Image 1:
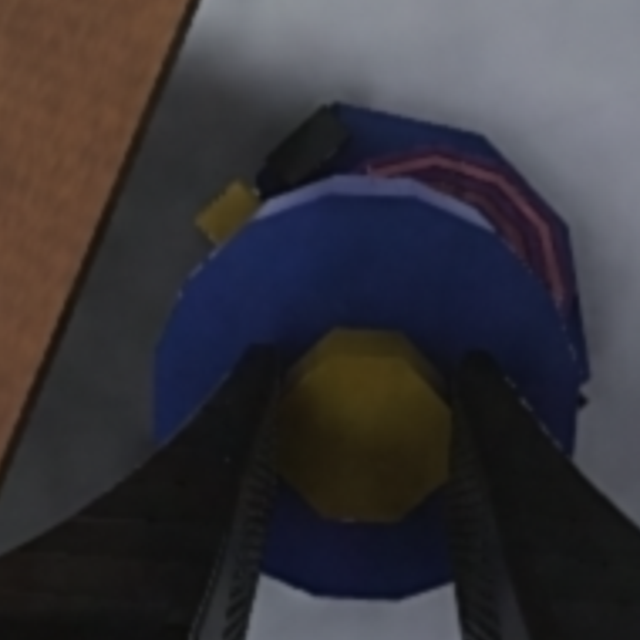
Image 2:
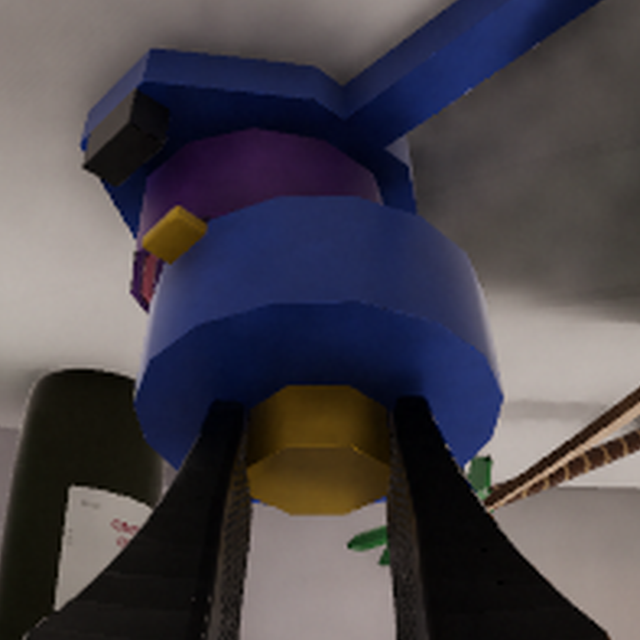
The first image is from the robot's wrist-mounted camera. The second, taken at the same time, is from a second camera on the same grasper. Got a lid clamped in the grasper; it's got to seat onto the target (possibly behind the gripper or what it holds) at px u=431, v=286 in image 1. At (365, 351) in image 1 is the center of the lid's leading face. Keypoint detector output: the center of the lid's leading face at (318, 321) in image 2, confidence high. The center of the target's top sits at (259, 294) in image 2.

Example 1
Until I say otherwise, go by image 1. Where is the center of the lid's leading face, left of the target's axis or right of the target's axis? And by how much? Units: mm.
14.5 mm left
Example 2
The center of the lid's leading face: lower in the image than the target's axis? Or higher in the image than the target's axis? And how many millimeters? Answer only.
11.6 mm lower
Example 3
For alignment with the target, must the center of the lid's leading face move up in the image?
Yes
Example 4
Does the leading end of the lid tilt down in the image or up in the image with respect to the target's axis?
Up
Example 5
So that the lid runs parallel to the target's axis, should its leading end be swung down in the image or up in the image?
Down
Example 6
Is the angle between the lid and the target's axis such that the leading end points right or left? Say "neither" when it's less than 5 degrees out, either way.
neither
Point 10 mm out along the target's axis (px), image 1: (435, 290)
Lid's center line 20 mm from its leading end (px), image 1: (364, 390)
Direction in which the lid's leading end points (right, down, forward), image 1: [0.03, -0.14, 0.99]
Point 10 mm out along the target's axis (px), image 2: (257, 330)
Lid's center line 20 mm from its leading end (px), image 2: (318, 398)
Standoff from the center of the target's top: 15.3 mm
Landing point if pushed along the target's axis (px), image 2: (318, 263)
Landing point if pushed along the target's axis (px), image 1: (365, 338)
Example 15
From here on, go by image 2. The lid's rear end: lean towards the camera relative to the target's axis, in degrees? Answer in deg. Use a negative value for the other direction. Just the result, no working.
9
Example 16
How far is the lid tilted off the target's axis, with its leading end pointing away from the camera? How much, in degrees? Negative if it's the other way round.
9
